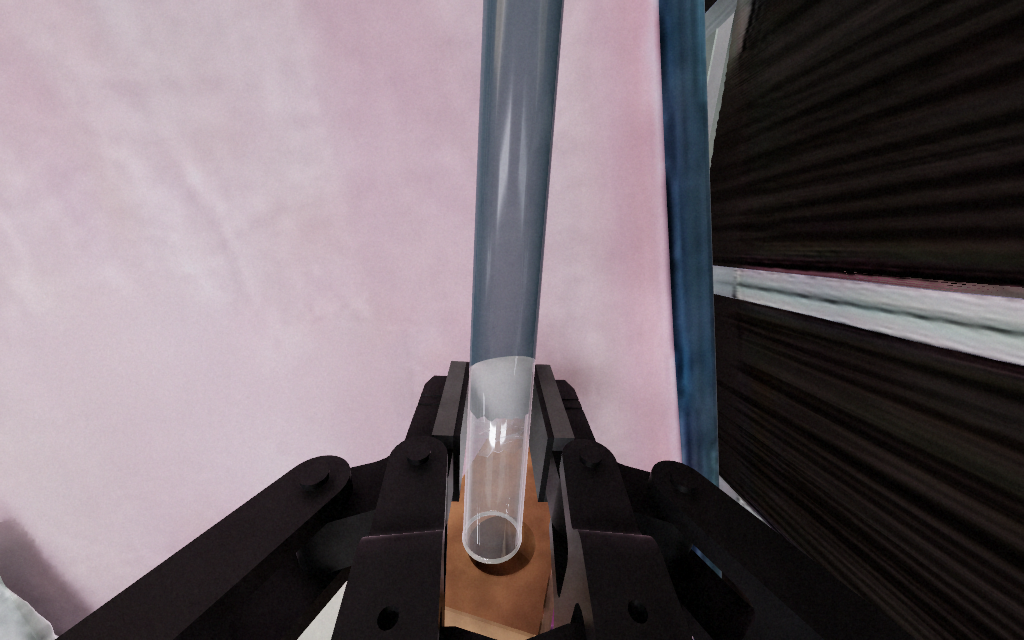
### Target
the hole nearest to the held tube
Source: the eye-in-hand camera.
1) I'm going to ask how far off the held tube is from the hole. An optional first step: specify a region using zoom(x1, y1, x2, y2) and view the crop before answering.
zoom(360, 320, 680, 640)
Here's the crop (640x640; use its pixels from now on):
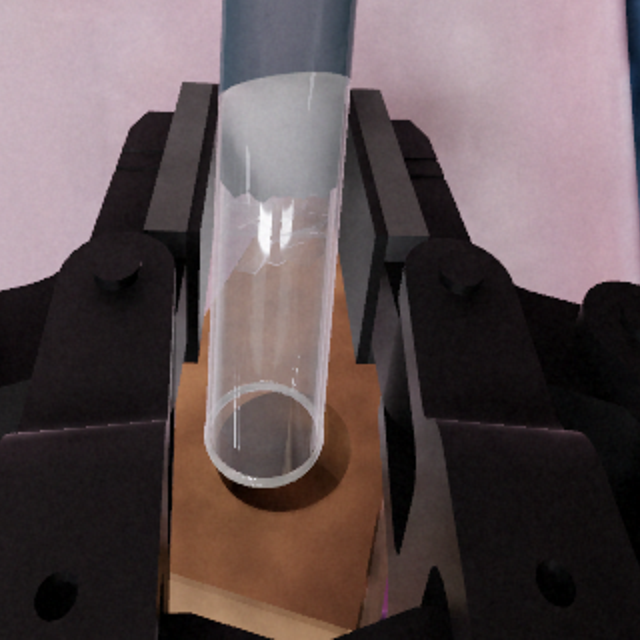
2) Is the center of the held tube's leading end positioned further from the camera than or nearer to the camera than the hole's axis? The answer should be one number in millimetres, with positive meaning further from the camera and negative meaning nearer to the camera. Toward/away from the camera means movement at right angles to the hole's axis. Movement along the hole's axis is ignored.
0.5
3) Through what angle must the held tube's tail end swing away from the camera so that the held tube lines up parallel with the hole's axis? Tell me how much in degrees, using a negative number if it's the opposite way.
-0.5
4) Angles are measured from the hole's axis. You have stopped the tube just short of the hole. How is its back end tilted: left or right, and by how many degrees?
Right, 4.5°
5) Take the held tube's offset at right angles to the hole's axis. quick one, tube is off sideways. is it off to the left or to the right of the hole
to the left
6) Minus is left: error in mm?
-3.3 mm
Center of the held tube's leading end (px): [264, 434]
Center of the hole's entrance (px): [283, 445]
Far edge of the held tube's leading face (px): [263, 387]
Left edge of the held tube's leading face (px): [204, 435]
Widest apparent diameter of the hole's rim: 137 px
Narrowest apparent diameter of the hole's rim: 120 px
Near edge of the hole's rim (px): [286, 511]
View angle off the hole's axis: 43.2°
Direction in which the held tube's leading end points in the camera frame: [-0.06, 0.98, 0.20]
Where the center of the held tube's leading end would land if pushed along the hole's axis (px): [264, 444]
